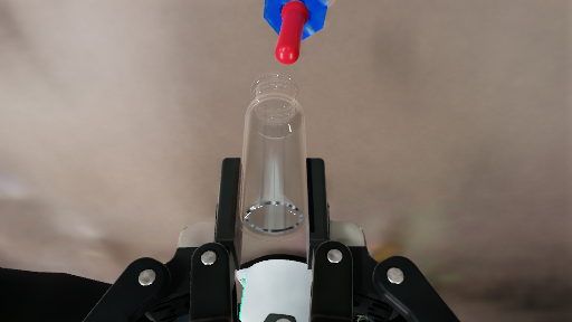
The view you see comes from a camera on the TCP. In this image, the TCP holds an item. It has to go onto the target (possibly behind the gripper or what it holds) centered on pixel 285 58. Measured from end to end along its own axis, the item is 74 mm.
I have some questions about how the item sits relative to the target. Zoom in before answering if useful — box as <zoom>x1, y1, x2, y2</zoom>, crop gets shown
<zoom>220, 30, 340, 150</zoom>
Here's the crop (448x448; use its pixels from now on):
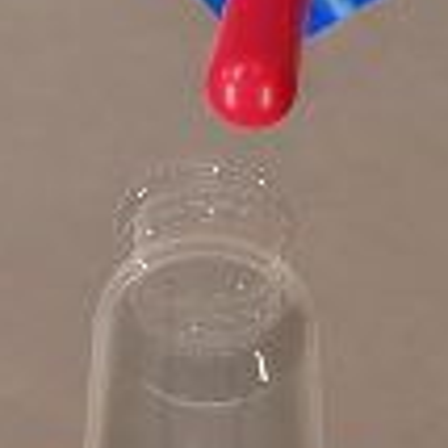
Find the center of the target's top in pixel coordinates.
[246, 106]
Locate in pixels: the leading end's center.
[206, 224]
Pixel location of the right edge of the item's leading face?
[295, 236]
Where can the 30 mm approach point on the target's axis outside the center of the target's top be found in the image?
[216, 254]
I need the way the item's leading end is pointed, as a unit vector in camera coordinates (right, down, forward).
[-0.01, -0.78, 0.62]
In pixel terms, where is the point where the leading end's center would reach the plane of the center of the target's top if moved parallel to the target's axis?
[228, 123]
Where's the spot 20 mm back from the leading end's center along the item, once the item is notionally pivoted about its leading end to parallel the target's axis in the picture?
[182, 333]
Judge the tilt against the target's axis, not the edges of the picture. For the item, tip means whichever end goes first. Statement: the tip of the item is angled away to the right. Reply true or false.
false
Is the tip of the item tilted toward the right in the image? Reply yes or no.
no
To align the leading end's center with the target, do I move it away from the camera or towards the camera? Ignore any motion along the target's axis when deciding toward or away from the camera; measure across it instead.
towards
